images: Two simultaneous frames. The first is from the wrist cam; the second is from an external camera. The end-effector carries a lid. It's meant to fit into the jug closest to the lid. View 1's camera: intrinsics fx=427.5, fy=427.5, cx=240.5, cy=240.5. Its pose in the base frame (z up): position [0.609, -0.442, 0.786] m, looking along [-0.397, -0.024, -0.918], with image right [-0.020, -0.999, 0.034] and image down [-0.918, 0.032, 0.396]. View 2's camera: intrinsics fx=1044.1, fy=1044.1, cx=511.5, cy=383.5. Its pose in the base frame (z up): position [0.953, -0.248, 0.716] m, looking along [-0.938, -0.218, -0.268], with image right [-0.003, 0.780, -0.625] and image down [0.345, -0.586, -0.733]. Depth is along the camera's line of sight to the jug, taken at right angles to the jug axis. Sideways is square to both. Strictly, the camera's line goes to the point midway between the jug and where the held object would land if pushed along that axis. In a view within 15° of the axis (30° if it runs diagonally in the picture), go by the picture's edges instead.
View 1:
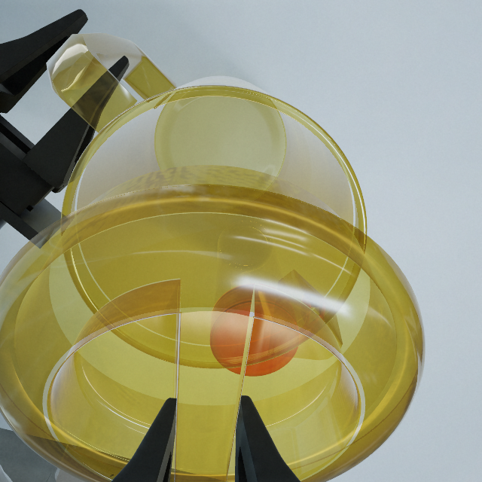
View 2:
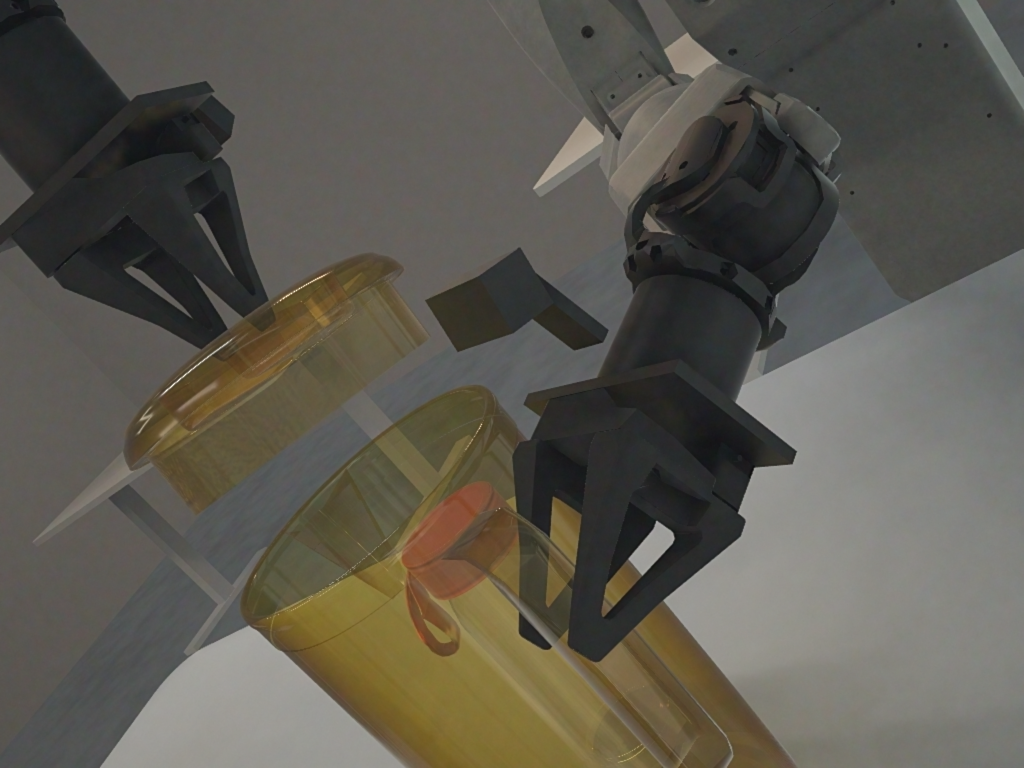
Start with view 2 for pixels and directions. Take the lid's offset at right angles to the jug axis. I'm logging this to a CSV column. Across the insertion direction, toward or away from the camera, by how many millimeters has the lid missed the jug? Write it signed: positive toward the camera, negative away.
-11
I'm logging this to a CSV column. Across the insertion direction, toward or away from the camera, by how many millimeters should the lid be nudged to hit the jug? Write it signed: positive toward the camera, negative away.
11
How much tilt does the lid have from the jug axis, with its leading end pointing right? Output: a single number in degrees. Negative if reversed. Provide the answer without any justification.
-5
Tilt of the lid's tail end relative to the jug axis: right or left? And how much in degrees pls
5° right
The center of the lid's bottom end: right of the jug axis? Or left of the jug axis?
Right
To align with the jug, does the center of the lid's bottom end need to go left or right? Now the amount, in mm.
6 mm left
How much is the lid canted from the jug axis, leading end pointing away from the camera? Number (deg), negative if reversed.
-10
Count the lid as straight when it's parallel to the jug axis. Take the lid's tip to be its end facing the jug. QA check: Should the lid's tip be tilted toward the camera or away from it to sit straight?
The tip should be tilted 10° away from the camera.
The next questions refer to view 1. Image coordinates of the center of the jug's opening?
(216, 248)
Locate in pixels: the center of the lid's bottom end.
(212, 310)
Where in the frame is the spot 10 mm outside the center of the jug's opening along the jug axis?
(215, 256)
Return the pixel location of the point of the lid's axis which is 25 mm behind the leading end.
(209, 356)
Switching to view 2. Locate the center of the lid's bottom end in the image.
(316, 424)
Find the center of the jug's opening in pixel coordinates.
(363, 494)
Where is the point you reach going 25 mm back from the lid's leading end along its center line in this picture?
(282, 380)
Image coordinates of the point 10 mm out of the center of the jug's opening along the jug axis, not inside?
(349, 479)
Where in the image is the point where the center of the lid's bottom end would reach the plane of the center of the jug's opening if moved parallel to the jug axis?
(369, 481)
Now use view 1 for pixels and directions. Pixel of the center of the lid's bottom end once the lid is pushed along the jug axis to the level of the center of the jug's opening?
(214, 269)
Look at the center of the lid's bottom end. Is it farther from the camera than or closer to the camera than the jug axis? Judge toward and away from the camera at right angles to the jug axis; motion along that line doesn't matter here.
Farther
